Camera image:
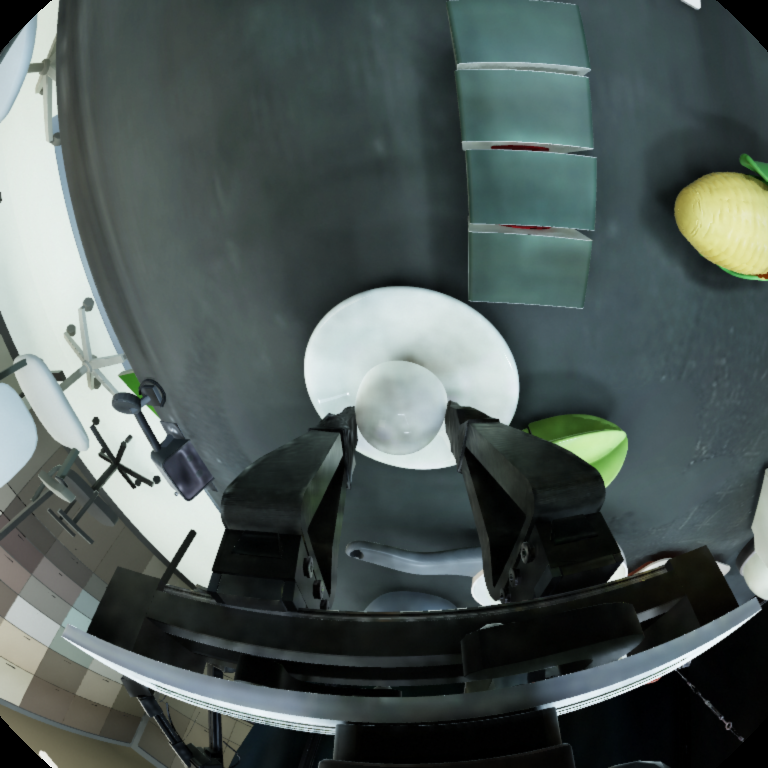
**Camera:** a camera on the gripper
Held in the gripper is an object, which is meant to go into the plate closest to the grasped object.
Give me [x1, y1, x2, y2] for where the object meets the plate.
[230, 170, 610, 550]
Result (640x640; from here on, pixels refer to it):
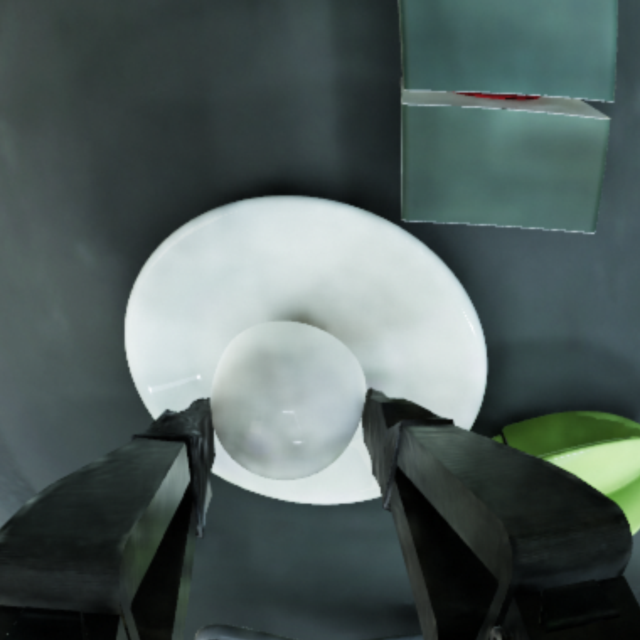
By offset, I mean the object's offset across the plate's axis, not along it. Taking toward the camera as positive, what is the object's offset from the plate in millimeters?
3.5 mm
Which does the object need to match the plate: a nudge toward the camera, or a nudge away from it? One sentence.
It needs a nudge away from the camera.
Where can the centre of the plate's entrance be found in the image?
(295, 377)
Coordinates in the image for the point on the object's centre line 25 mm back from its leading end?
(270, 450)
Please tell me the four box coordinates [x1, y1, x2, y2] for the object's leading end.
[220, 319, 366, 439]
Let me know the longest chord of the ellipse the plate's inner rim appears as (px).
330 px
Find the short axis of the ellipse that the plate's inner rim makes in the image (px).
264 px
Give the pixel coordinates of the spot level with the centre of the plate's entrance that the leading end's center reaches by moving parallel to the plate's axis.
(296, 367)
